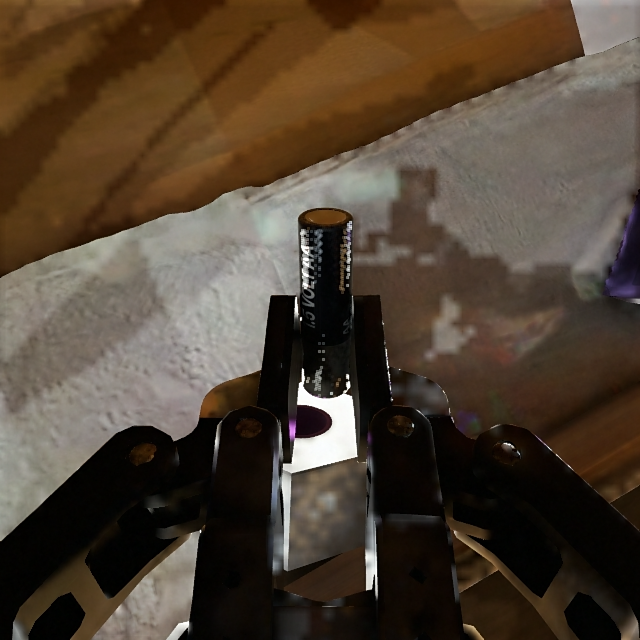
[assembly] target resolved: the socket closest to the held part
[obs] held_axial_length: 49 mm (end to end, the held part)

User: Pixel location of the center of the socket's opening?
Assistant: (300, 420)
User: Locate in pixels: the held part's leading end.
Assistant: (326, 387)
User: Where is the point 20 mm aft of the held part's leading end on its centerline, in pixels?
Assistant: (328, 324)
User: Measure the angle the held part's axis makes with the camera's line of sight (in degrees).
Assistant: 53
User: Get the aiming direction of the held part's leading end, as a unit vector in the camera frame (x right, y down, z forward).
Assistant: [-0.02, 0.87, 0.50]
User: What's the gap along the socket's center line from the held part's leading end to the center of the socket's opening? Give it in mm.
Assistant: 11.7 mm
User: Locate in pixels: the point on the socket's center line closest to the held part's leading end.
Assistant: (301, 383)
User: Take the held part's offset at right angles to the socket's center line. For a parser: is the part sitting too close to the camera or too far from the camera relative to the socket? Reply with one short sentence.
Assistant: It is too close to the camera.
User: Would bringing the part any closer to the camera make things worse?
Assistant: Yes
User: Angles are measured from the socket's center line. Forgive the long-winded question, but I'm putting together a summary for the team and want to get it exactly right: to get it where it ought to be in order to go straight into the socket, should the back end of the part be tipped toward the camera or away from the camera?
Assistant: Away
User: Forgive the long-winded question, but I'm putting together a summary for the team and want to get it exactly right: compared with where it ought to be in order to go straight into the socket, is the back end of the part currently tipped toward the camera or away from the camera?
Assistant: Toward
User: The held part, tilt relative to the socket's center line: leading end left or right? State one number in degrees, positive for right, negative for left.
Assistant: 1
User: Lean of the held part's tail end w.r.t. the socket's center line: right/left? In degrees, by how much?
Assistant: 1° left
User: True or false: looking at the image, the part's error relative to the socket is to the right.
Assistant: True
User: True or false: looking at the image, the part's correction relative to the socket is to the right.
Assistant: False
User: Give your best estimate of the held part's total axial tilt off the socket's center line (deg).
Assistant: 11
